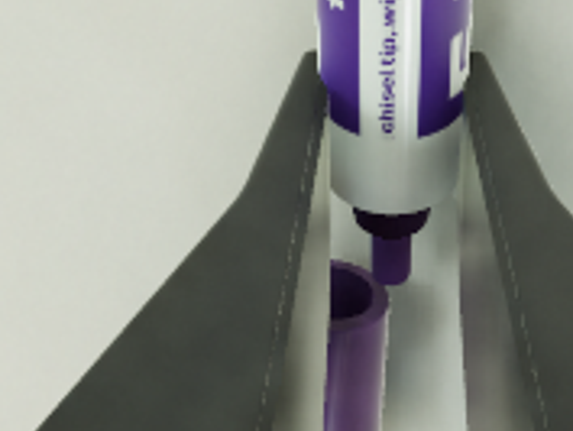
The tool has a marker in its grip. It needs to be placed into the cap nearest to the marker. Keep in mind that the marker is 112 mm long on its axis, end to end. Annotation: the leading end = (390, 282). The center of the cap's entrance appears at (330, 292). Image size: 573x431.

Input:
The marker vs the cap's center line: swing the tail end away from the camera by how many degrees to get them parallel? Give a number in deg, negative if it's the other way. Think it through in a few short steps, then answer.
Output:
If it were straight, the marker would be seen about 54° from end-on
It's seen about 44° from end-on
Its tail end leans 54 - 44 = 10° closer to the camera, so its leading end points farther from the camera
Final answer: 10
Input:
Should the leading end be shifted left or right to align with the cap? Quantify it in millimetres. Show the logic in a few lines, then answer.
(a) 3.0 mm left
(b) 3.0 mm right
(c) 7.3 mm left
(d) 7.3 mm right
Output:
Leading end at (390, 282), cap at (330, 292)
Gap along the axis ≈ 4.5 mm
Pushed straight in, it lands at (385, 311)
Its miss has a component of 57.4 px right
Scale that way ≈ 7.85 px/mm
Offset = 57.4 / 7.85 = 7.3 mm
Final answer: c
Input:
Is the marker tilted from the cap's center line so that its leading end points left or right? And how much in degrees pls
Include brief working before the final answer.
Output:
Leading end at (390, 282)
30 mm back along its center line: (393, 94)
If it were straight, that would be at (423, 71)
The difference has a component of 27.7 px left
At about 8.84 px/mm, that's 27.7 / 8.84 = 3.1 mm
Its tail end leans asin(3.1 / 30) = 6° that way, so its leading end points right
Final answer: right, 6°
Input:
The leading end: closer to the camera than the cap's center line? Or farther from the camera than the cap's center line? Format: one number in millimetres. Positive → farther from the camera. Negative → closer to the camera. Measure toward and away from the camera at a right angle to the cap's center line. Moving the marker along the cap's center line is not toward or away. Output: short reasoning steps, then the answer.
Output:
Leading end at (390, 282), cap at (330, 292)
Gap along the axis ≈ 4.5 mm
Pushed straight in, it lands at (385, 311)
Its miss has a component of 11.2 px closer to the camera
Scale that way ≈ 4.72 px/mm
Offset = 11.2 / 4.72 = 2.4 mm
Final answer: -2.4
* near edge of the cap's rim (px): (326, 318)
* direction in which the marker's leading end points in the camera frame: [-0.04, 0.77, 0.64]
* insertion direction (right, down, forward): [-0.15, 0.86, 0.49]
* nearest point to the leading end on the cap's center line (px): (334, 263)
